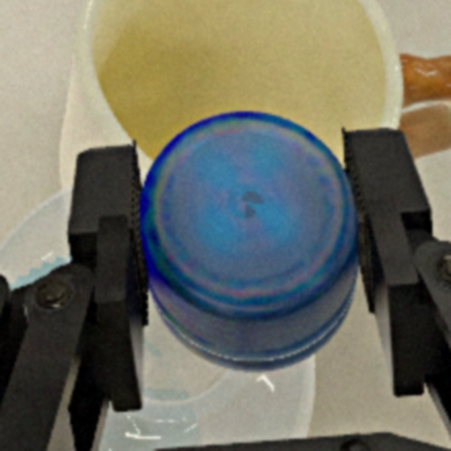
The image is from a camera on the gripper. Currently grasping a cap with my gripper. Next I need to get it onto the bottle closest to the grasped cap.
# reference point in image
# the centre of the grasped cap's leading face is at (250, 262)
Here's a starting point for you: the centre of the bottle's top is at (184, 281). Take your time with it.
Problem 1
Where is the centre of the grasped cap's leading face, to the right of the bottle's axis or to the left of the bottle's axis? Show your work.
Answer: Lower end at (250, 262), bottle at (184, 281)
Gap along the axis ≈ 10.3 mm
Pushed straight on, it lands at (235, 283)
Its miss has a component of 50.6 px to the right
Scale that way ≈ 6.3 px/mm
Offset = 50.6 / 6.3 = 8.0 mm
So: right
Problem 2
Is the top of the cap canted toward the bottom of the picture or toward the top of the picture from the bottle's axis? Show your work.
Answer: Lower end at (250, 262)
10 mm back along its center line: (248, 228)
If it were straight, that would be at (266, 240)
The difference has a component of 12.4 px toward the top of the picture
At about 7.26 px/mm, that's 12.4 / 7.26 = 1.7 mm
Its top leans asin(1.7 / 10) = 10° that way, so its lower end points toward the bottom of the picture
So: up
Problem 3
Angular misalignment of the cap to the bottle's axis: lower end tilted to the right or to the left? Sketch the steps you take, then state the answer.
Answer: Lower end at (250, 262)
10 mm back along its center line: (248, 228)
If it were straight, that would be at (266, 240)
The difference has a component of 16.7 px to the left
At about 6.81 px/mm, that's 16.7 / 6.81 = 2.5 mm
Its top leans asin(2.5 / 10) = 14° that way, so its lower end points to the right
So: right
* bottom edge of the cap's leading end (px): (257, 374)
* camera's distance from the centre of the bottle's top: 19.6 cm
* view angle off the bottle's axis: 20°
